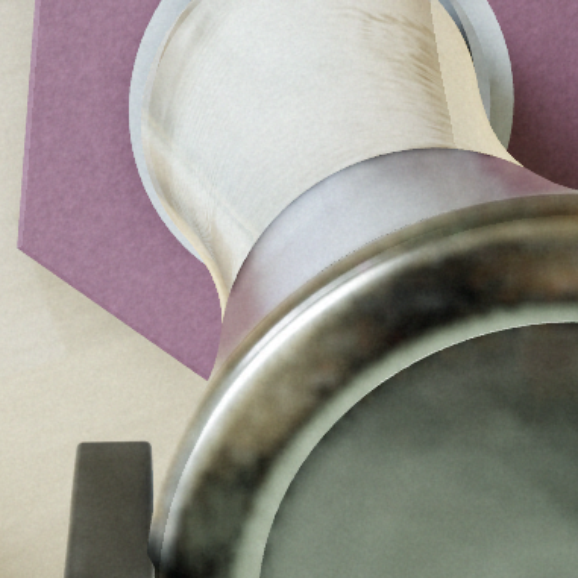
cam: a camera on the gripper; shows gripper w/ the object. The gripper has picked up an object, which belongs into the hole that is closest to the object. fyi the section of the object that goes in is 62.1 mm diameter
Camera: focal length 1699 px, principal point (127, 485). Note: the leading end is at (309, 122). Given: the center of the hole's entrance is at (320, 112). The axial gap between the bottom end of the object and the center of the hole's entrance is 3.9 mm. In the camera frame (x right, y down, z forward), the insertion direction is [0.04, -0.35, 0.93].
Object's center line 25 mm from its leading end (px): (324, 152)
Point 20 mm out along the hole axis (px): (328, 129)
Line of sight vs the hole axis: 9.4 deg
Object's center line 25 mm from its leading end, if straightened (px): (318, 145)
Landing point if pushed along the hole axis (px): (307, 119)
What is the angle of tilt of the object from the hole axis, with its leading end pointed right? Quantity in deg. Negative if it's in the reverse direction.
-2.3
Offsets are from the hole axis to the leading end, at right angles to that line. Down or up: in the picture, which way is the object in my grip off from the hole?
down
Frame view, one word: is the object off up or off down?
down
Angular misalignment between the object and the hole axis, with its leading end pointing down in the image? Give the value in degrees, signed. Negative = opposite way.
-2.9
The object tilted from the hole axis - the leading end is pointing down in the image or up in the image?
Up
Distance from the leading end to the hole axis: 2.5 mm
